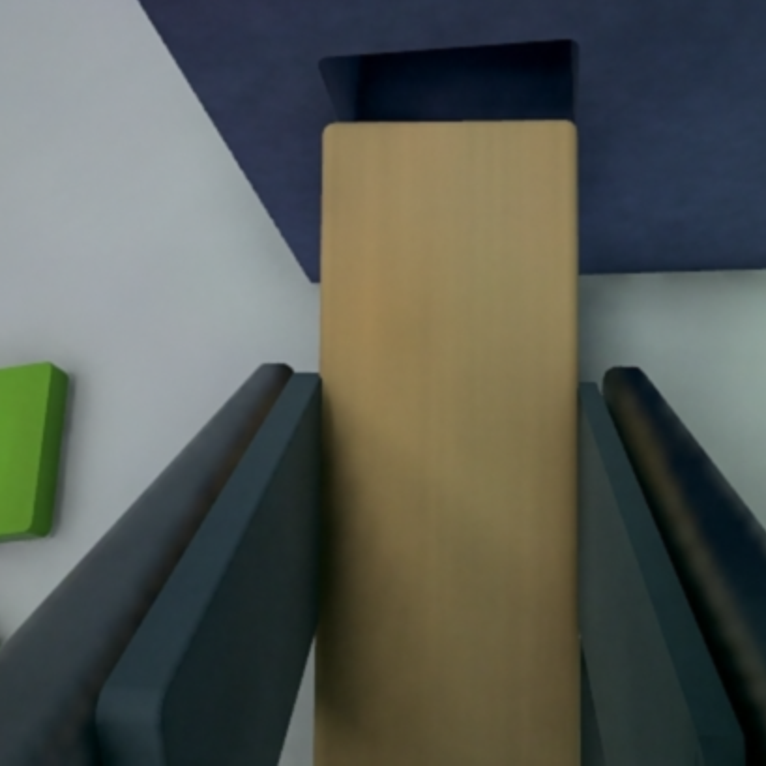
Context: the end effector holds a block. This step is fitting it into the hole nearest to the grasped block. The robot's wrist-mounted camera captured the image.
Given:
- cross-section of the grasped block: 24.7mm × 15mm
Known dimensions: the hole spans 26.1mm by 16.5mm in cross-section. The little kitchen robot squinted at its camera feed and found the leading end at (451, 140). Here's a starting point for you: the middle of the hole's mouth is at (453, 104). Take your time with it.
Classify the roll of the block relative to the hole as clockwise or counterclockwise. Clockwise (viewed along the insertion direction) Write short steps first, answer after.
Across its leading end, its midline runs from (334, 141) to (569, 139)
Matched to the hole, that would run from (337, 144) to (570, 136)
So it's rolled about 5° clockwise
Answer: Clockwise
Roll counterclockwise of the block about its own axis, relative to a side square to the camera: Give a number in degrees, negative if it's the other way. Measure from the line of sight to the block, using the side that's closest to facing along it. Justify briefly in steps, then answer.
Across its leading end, its midline runs from (334, 141) to (569, 139)
Square to the camera, that would run from (333, 140) to (569, 140)
So it's rolled about 2° counterclockwise
Answer: 2
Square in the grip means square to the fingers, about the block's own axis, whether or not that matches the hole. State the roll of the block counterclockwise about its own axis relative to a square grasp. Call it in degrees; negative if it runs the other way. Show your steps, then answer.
Across its leading end, its midline runs from (334, 141) to (569, 139)
Square in the fingers, that would run from (334, 141) to (569, 139)
So it's rolled about 0°
Answer: 0
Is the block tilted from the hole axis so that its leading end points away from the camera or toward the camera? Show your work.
If it were straight, the block would be seen about 53° from end-on
It's seen about 74° from end-on
Its tail end leans 74 - 53 = 21° away from the camera, so its leading end points toward the camera
Answer: Toward
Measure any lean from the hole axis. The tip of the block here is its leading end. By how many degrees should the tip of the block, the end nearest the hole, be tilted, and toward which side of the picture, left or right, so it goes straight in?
2° to the right
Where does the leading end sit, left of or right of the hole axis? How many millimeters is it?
Left, 0.1 mm
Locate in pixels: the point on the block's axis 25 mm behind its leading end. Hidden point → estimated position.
(449, 379)
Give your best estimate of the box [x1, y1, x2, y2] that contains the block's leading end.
[320, 116, 579, 160]
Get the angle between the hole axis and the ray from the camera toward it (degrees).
50 deg
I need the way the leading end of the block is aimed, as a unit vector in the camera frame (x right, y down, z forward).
[0.01, -1.00, 0.06]
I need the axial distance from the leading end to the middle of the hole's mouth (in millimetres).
4.7 mm
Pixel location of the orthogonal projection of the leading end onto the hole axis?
(452, 139)
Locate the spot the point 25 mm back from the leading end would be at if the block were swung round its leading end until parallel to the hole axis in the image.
(443, 362)
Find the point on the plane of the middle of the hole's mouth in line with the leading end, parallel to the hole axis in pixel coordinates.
(452, 105)
